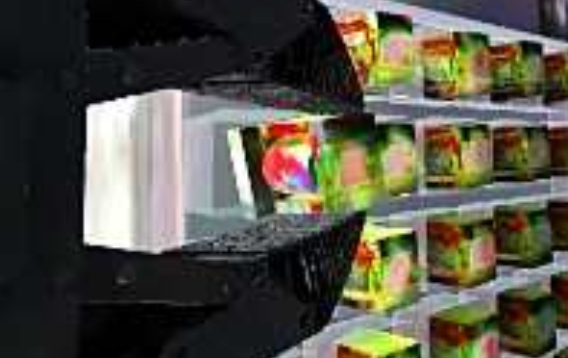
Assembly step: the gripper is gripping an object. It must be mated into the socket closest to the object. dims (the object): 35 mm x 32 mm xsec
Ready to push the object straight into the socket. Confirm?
No. Twist the object 11.3° clockwise, as seen from its tail end. Then push it straight in.
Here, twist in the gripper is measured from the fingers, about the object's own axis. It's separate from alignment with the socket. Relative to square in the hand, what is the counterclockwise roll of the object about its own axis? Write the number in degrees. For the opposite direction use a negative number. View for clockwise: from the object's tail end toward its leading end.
+11.4
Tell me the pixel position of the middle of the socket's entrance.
[269, 161]
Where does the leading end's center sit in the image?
[275, 163]
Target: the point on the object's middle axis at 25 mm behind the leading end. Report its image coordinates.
[311, 162]
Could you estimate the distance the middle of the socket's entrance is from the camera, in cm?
24.2 cm
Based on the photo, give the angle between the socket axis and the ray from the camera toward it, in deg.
25.3
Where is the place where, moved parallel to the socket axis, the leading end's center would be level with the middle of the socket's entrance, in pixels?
[271, 163]
